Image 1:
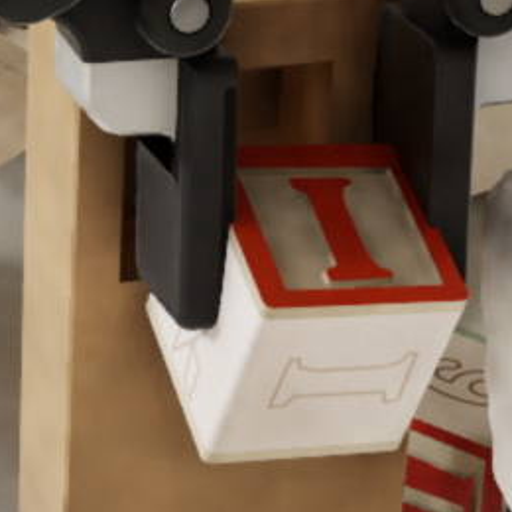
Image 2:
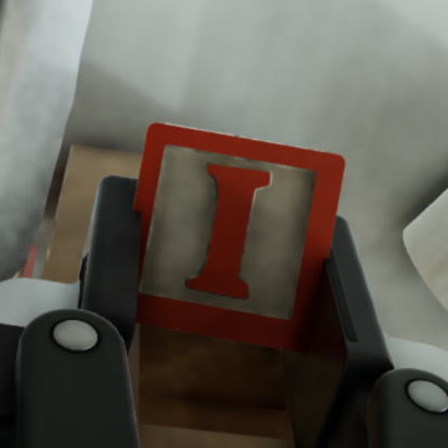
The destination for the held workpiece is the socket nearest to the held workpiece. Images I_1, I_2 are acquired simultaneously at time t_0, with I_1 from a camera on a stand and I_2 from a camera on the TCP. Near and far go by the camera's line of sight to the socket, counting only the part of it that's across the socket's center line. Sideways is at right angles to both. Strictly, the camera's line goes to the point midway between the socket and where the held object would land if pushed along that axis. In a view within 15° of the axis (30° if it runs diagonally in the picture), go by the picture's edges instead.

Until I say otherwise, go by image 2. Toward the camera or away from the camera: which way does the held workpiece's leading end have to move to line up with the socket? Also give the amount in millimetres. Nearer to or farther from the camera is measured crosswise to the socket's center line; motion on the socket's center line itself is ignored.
4.4 mm toward
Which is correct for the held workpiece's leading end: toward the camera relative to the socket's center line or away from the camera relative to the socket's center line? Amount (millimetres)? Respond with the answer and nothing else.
4.4 mm away
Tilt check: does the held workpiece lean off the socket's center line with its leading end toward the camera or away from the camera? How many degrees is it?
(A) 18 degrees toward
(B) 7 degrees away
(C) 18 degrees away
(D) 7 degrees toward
A
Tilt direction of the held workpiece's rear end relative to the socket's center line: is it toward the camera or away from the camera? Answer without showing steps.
Away
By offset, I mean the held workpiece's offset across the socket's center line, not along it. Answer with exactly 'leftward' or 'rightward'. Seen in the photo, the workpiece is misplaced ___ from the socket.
leftward
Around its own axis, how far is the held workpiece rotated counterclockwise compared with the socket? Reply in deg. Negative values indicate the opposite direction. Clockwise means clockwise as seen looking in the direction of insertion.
-6
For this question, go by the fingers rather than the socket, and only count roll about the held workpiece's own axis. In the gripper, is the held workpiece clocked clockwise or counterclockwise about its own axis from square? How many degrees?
7 degrees clockwise
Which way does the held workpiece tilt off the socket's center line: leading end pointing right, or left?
Right
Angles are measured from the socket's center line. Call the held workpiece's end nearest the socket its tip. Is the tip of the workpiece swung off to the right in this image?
Yes.
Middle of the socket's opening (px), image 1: (226, 171)
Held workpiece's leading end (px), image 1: (269, 223)
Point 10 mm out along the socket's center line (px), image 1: (252, 204)
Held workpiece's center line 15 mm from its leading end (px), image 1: (302, 302)
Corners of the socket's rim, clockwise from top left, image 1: (127, 80), (334, 60), (318, 256), (119, 283)
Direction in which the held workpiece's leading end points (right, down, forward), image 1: [-0.34, -0.71, 0.61]
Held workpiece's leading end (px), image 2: (210, 314)
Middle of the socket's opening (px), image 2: (231, 370)
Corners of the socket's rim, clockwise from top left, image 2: (139, 308), (305, 329), (342, 445), (138, 423)
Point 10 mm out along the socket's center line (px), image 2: (243, 317)
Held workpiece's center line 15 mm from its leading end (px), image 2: (226, 224)
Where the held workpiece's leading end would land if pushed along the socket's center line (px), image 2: (203, 349)
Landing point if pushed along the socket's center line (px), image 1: (252, 202)
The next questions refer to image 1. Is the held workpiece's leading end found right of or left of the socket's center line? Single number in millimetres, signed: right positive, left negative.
0.2
